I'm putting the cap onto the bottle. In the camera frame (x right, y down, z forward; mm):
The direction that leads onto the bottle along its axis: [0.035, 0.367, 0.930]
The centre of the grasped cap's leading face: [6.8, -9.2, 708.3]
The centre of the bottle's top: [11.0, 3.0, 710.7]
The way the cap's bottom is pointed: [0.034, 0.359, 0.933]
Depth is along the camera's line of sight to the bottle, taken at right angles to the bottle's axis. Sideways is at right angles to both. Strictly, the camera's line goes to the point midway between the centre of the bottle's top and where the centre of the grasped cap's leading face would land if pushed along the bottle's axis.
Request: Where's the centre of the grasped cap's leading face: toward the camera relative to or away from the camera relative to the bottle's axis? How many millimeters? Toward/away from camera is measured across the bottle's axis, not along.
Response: 10.7 mm away

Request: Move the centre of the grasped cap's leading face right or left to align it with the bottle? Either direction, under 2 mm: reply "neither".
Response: right

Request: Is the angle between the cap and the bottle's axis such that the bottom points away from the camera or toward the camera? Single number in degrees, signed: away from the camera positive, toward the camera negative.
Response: 0
